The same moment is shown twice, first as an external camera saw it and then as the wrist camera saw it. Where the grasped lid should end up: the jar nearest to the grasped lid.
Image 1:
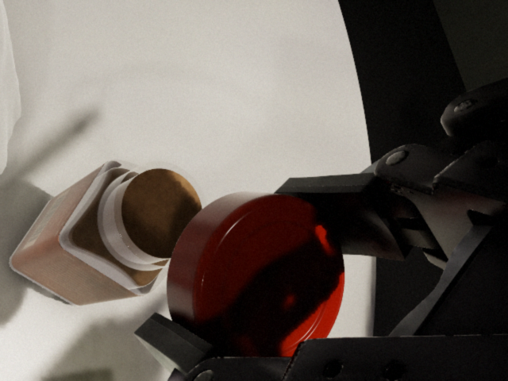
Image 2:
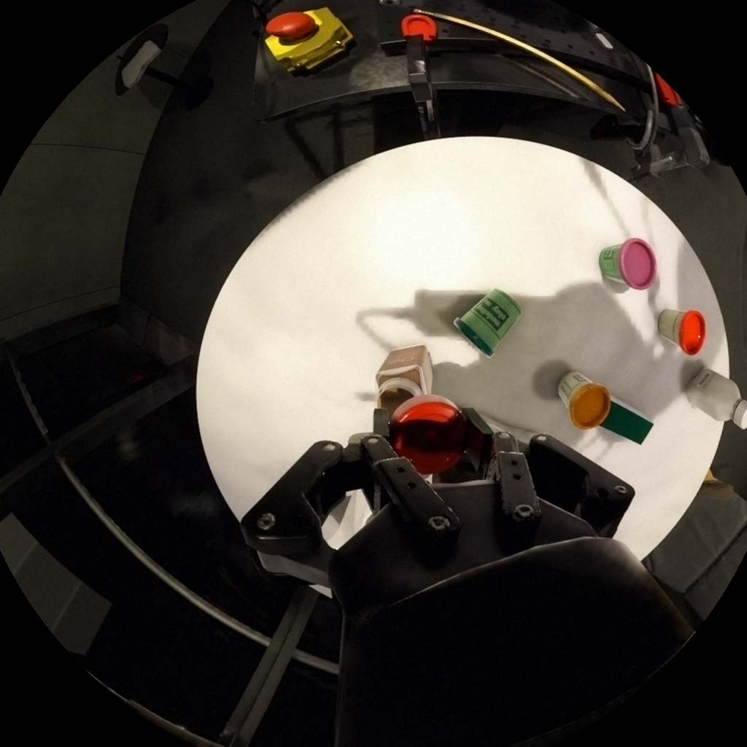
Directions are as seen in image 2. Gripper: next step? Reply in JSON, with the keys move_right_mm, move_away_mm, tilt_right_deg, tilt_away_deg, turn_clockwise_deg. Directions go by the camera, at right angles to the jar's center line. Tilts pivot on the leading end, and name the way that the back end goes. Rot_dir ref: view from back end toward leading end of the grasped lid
{"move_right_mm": -22.4, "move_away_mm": 18.7, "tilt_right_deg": -12, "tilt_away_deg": 11, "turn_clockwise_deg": 0}
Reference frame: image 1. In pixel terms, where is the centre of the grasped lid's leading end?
(244, 276)
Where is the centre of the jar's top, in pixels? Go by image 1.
(164, 212)
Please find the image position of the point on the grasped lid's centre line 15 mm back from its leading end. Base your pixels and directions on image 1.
(278, 287)
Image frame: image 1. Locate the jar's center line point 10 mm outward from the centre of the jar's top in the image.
(178, 207)
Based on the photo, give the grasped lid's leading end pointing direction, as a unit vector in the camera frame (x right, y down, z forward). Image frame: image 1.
[-0.55, -0.04, 0.83]
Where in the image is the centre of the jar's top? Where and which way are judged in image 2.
(397, 406)
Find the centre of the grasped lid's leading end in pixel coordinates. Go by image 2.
(426, 430)
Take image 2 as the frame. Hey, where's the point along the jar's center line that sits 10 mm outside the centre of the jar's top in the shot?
(395, 412)
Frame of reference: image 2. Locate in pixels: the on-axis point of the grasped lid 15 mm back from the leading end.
(430, 441)
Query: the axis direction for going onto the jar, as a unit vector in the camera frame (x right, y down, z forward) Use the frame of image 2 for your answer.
[0.23, -0.34, 0.91]
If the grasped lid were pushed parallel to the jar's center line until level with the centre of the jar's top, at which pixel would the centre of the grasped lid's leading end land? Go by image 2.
(430, 392)
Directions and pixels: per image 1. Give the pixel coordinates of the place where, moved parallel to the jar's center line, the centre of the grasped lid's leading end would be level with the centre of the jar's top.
(146, 293)
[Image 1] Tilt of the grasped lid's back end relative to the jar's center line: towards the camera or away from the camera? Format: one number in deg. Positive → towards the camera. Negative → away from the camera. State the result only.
8
